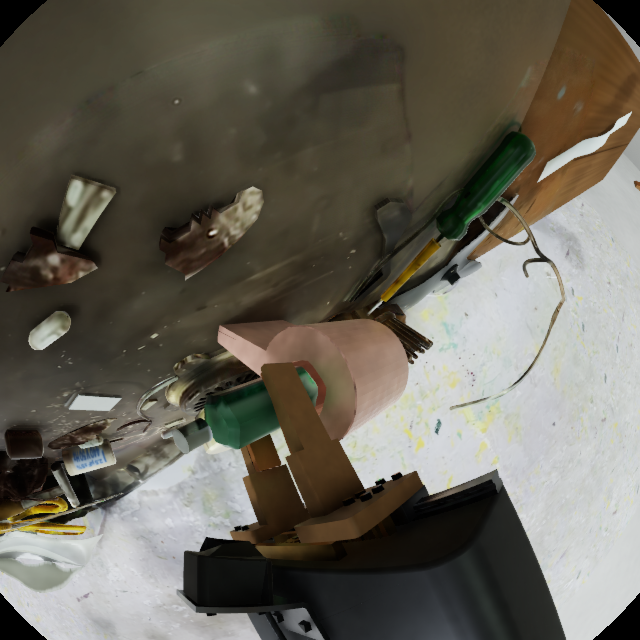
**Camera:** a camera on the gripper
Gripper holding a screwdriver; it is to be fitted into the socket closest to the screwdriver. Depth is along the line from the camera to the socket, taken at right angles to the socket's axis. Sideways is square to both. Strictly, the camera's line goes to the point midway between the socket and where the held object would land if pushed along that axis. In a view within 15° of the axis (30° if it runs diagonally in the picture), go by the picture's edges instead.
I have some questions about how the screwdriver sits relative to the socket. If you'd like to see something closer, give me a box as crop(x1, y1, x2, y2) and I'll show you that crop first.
crop(110, 250, 400, 540)
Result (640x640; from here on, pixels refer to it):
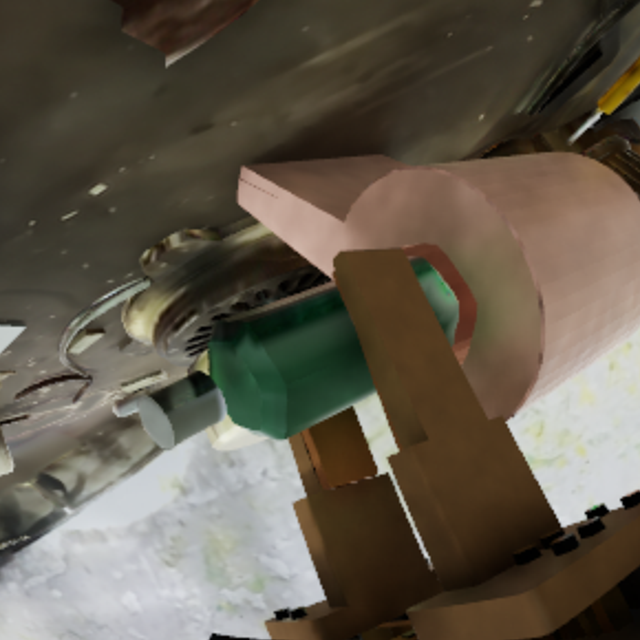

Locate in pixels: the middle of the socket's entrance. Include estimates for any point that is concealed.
(423, 306)

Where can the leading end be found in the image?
(425, 303)

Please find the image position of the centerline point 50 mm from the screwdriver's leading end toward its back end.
(233, 387)

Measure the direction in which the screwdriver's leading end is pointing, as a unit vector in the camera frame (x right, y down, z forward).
[0.60, -0.13, 0.79]

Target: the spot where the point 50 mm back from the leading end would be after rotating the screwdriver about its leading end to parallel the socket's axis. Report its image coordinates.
(225, 365)

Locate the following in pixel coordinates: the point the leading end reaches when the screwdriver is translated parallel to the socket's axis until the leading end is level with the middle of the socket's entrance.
(430, 301)

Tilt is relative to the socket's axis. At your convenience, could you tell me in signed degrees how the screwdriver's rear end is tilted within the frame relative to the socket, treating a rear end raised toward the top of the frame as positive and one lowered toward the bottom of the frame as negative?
-4°

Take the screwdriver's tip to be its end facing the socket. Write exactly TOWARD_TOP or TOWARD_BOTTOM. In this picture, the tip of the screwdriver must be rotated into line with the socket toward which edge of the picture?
TOWARD_BOTTOM

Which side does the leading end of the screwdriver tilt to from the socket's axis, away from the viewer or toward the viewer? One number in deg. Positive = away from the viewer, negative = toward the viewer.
0

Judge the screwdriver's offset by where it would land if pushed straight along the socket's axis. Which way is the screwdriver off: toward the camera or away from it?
Toward the camera, 2.6 mm.

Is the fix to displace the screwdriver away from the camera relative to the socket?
Yes
